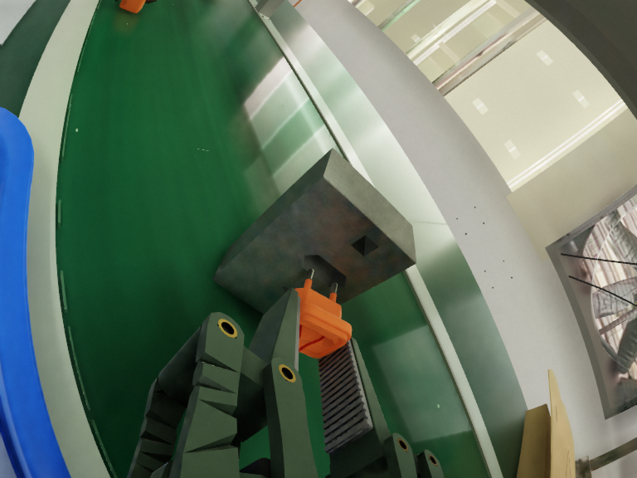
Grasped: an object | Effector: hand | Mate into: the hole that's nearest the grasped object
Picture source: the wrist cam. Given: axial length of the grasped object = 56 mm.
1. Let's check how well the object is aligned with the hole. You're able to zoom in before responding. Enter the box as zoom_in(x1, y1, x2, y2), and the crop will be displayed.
zoom_in(200, 240, 380, 420)
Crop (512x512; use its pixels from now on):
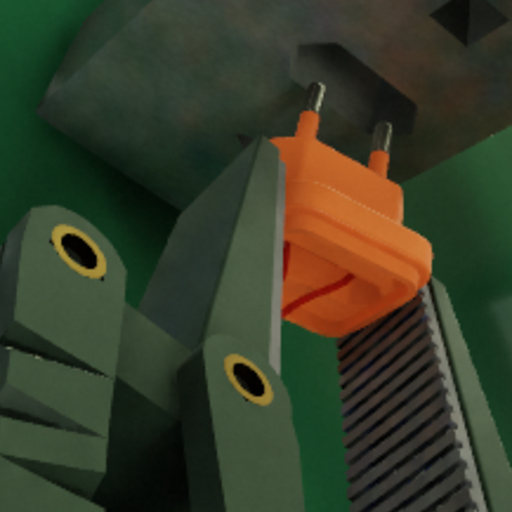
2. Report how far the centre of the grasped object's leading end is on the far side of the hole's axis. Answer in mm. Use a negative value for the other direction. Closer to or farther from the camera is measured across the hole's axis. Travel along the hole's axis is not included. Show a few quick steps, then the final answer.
Leading end at (351, 106), hole at (354, 91)
Gap along the axis ≈ 2.1 mm
Pushed straight in, it lands at (352, 99)
Its miss has a component of 7.6 px away from the camera
Scale that way ≈ 3.14 px/mm
Offset = 7.6 / 3.14 = 2.4 mm
So: 2.4
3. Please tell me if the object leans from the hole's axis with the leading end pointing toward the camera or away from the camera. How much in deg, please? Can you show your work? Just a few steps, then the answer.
If it were straight, the object would be seen about 48° from end-on
It's seen about 47° from end-on
Its rear end leans 48 - 47 = 1° toward the camera, so its leading end points away from the camera
So: 1° away
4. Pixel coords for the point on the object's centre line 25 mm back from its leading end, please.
(333, 197)
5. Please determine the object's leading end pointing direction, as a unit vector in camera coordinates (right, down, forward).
[0.15, -0.62, 0.77]
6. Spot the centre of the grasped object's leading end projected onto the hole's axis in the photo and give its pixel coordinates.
(352, 98)
